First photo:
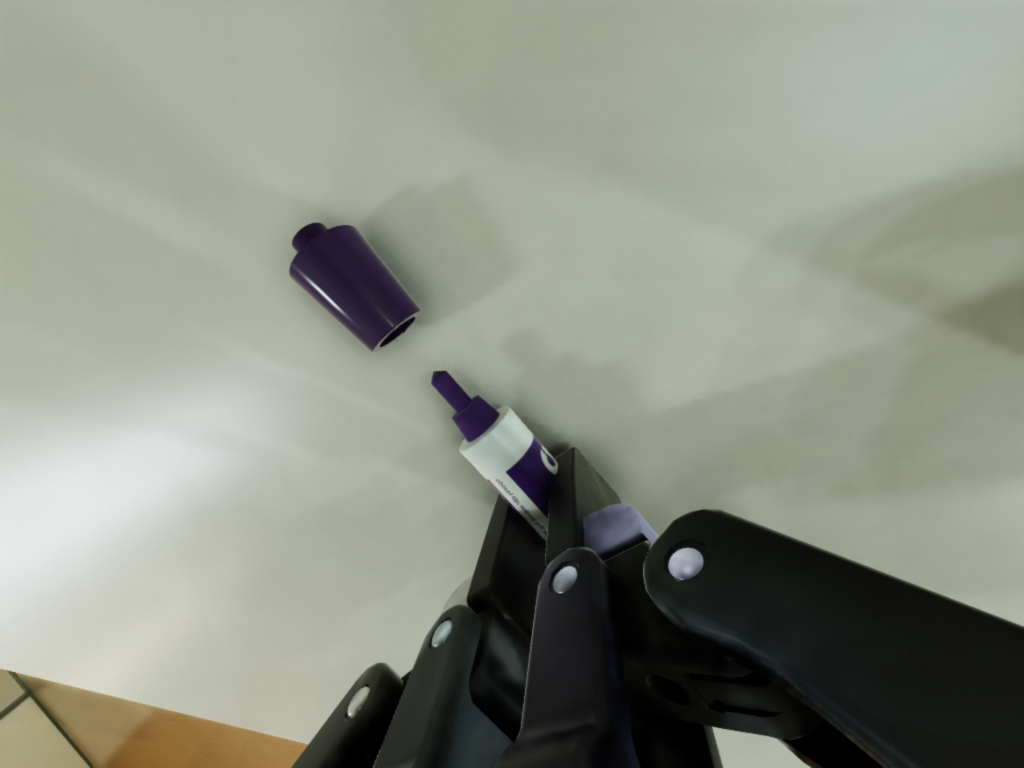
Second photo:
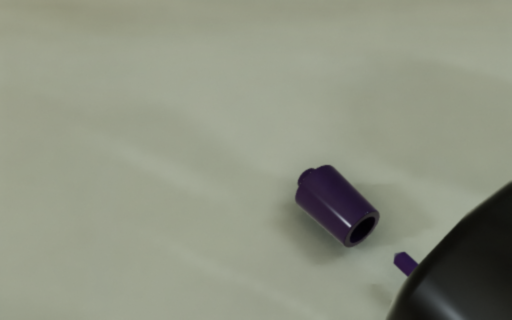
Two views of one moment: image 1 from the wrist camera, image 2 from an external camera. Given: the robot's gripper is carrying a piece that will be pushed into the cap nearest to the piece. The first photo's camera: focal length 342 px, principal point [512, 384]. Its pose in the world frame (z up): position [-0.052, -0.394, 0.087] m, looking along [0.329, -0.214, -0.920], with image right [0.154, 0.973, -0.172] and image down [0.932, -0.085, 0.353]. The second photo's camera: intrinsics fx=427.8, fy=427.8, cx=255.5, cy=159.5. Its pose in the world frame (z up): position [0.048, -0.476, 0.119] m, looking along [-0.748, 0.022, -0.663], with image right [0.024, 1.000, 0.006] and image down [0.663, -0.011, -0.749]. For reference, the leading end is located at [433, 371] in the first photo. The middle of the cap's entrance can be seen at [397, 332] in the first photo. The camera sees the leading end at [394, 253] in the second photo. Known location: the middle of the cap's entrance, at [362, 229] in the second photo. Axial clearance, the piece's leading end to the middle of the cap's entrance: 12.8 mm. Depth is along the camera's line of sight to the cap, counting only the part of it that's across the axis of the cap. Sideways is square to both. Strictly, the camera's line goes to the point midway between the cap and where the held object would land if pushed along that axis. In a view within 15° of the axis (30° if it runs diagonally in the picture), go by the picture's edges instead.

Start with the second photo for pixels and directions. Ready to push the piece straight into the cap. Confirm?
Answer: Yes. It's lined up and straight, so push it straight in.
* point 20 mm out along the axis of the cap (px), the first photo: [453, 391]
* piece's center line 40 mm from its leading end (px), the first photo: [534, 484]
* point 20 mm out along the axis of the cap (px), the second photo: [410, 274]
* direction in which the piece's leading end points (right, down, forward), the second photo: [-0.54, -0.56, 0.63]
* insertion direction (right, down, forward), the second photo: [-0.56, -0.56, 0.61]
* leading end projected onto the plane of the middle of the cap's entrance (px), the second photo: [364, 225]
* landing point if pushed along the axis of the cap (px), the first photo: [396, 331]
